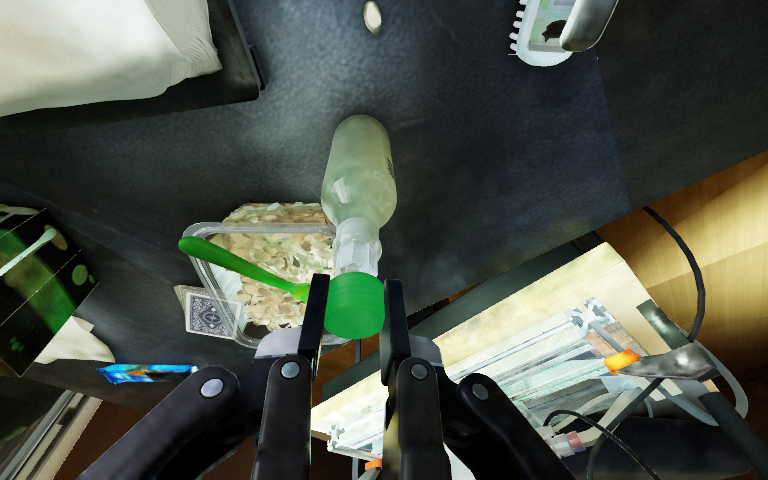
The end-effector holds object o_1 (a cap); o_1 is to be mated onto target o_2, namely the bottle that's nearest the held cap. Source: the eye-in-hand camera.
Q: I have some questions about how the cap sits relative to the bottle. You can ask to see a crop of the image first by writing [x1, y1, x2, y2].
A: [300, 230, 400, 330]
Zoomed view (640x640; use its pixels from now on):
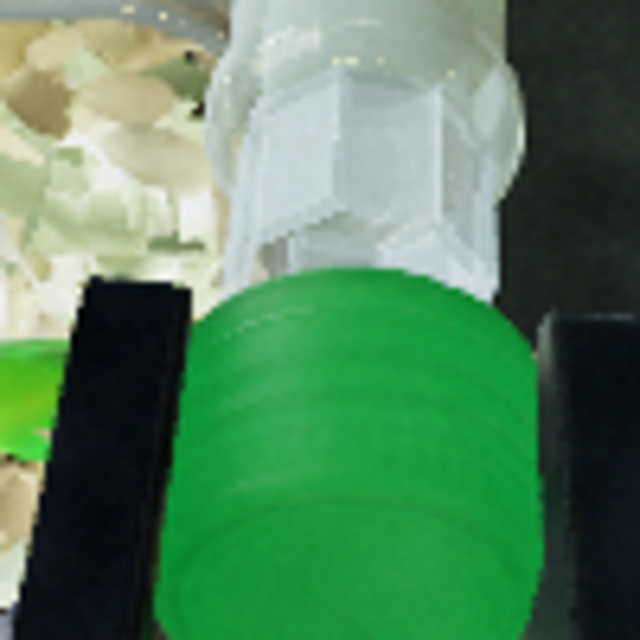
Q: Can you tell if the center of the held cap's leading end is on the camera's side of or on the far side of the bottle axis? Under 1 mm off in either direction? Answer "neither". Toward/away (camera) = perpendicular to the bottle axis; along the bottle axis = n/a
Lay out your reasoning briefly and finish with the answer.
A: Leading end at [353, 374], bottle at [357, 297]
Gap along the axis ≈ 8.7 mm
Pushed straight on, it lands at [357, 281]
Its miss has a component of 15.7 px towards the camera
Scale that way ≈ 9.58 px/mm
Offset = 15.7 / 9.58 = 1.6 mm
Final answer: Camera's side
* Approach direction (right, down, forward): [-0.04, -0.64, 0.77]
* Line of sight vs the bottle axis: 47°
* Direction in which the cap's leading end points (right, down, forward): [-0.05, -0.67, 0.74]
